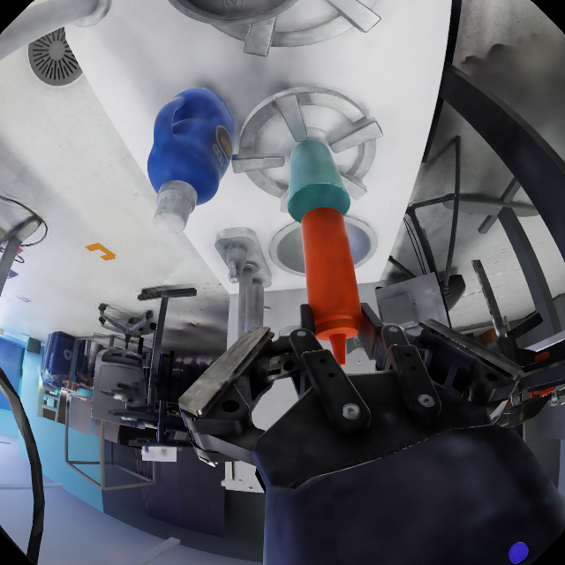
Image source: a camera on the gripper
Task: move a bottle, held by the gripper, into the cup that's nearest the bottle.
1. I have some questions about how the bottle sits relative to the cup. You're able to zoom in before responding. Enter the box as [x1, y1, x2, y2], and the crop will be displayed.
[130, 140, 380, 390]
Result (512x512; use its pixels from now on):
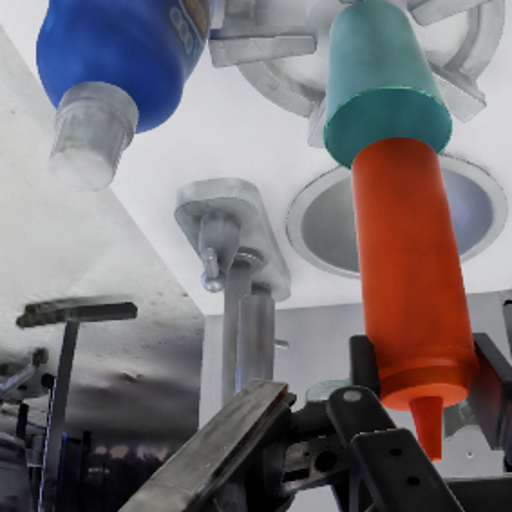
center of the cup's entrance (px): (388,134)
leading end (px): (395,167)
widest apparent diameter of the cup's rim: 124 px
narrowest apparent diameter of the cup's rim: 84 px
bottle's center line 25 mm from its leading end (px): (402,218)
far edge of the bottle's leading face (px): (399,195)
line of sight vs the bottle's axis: 48.0 deg
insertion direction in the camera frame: [-0.02, -0.89, 0.46]
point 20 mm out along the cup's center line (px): (394,175)
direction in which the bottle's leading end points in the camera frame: [-0.02, -0.87, 0.49]
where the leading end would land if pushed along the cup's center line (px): (394,159)
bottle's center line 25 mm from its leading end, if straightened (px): (402,219)
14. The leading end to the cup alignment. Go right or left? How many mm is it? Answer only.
0.7 mm left
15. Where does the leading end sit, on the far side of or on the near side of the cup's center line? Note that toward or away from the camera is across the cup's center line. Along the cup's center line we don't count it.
far side
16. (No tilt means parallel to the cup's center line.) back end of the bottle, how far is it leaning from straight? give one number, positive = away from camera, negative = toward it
-2.3°
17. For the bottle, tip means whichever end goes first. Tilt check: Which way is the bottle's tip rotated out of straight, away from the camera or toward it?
The tip is rotated 2.3° away from the camera.
